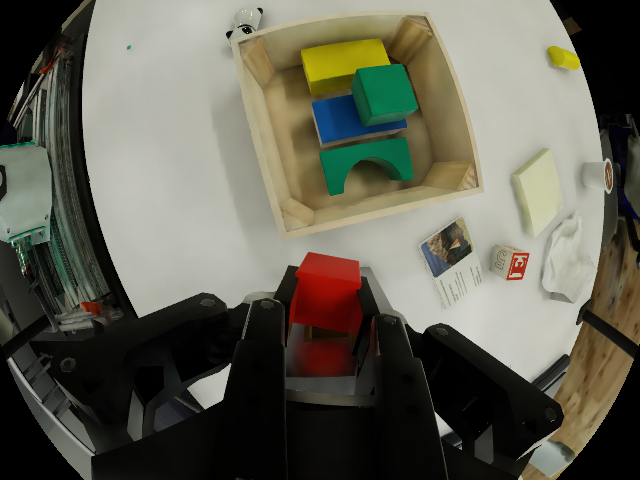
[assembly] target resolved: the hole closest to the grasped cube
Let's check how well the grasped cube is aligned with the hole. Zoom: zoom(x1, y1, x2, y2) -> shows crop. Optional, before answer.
zoom(230, 200, 390, 360)
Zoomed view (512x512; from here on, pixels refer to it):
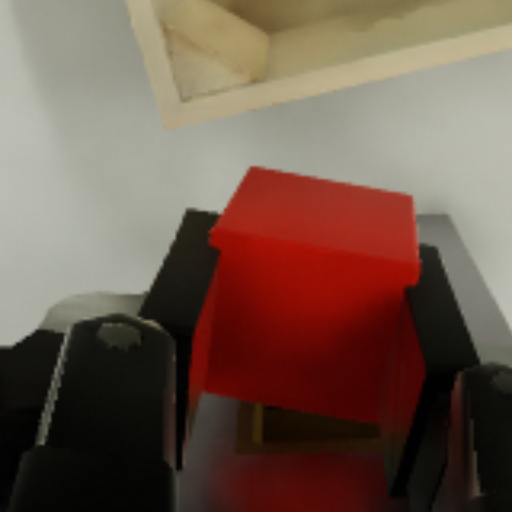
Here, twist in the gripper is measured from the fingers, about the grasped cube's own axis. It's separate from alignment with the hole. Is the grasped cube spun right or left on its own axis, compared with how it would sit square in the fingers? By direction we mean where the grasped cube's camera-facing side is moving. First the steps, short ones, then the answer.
Across its leading end, its midline runs from [213, 343] to [382, 375]
Square in the fingers, that would run from [211, 347] to [381, 370]
So it's rolled about 6° left
=> Left
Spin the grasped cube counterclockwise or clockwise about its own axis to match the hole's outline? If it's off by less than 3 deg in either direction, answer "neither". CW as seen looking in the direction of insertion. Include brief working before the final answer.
Across its leading end, its midline runs from [213, 343] to [382, 375]
Matched to the hole, that would run from [211, 349] to [381, 369]
So it's rolled about 7° clockwise
=> Counterclockwise
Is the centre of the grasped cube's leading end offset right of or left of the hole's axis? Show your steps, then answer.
Leading end at [297, 360], hole at [343, 384]
Gap along the axis ≈ 5.4 mm
Pushed straight in, it lands at [297, 385]
Its miss has a component of 45.9 px left
Scale that way ≈ 5.76 px/mm
Offset = 45.9 / 5.76 = 8.0 mm
=> Left
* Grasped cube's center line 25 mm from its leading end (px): [321, 228]
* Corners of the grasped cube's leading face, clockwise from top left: [230, 303], [383, 332], [380, 428], [192, 391]
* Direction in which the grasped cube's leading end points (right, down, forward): [-0.15, 0.95, 0.26]
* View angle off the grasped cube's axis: 57 deg
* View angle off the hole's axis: 55 deg
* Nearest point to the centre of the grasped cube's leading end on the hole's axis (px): [344, 358]
